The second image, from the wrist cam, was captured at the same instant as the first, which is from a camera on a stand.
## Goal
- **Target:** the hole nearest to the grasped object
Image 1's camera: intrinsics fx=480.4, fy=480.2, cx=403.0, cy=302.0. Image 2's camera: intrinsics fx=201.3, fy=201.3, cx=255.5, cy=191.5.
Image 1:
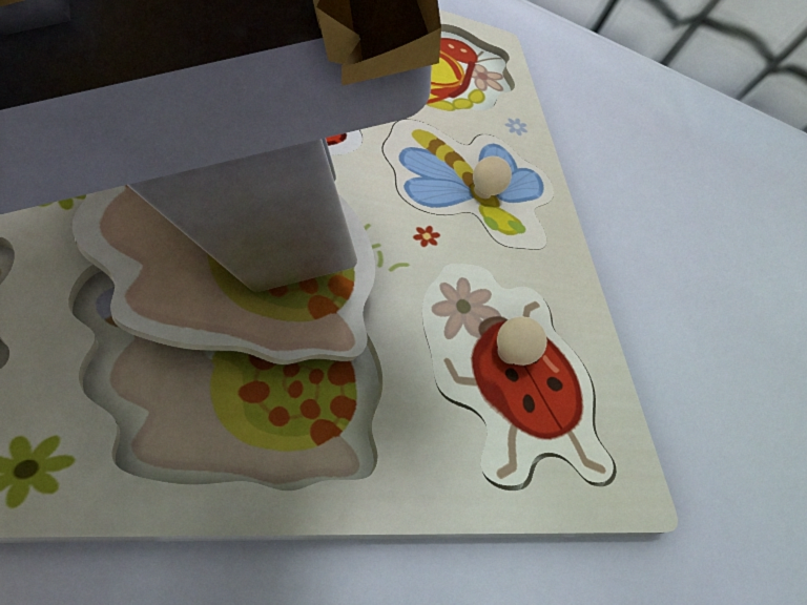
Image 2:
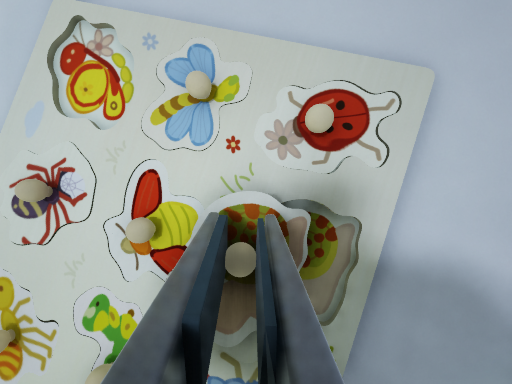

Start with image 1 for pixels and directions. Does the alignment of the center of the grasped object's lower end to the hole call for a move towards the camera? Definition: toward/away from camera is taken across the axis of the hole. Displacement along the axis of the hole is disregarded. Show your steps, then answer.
Image 1: leading end at [224, 242], hole at [228, 363]
Image 2: leading end at [236, 270], hole at [291, 271]
Let g be the gap along the axis, d the offset away from image 1's camera, and s the offset to the right in image 1
s ≈ -1.1 mm
In image 1 it looks 26.3 mm out along the axis: 0.42 g + 0.91 d + 0.01 s = 26.3
In image 2 it looks -22.5 mm across the axis (right is positive): -0.95 d + 0.3 s = -22.5
Solving: g = 12.1 mm, d = 23.3 mm
Final answer: yes
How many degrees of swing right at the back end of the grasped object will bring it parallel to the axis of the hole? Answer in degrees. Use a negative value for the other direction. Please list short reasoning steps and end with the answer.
Leading end at [224, 242]
10 mm back along its center line: [230, 218]
If it were straight, that would be at [224, 211]
The difference has a component of 5.7 px right
At about 5.27 px/mm, that's 5.7 / 5.27 = 1.1 mm
Its back end leans asin(1.1 / 10) = 6° that way, so its leading end points left
Final answer: -6
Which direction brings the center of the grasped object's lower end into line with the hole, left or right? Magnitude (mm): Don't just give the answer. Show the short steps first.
Leading end at [224, 242], hole at [228, 363]
Gap along the axis ≈ 12.6 mm
Pushed straight in, it lands at [224, 275]
Its miss has a component of 4.9 px left
Scale that way ≈ 4.66 px/mm
Offset = 4.9 / 4.66 = 1.1 mm
Final answer: 1.1 mm right
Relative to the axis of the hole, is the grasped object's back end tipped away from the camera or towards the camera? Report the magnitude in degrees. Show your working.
Leading end at [224, 242]
10 mm back along its center line: [230, 218]
If it were straight, that would be at [224, 211]
The difference has a component of 6.3 px towards the camera
At about 3.75 px/mm, that's 6.3 / 3.75 = 1.7 mm
Its back end leans asin(1.7 / 10) = 10° that way, so its leading end points away from the camera
Final answer: 10° towards
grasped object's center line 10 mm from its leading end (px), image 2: [235, 276]
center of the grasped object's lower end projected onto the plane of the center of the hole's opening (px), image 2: [242, 262]
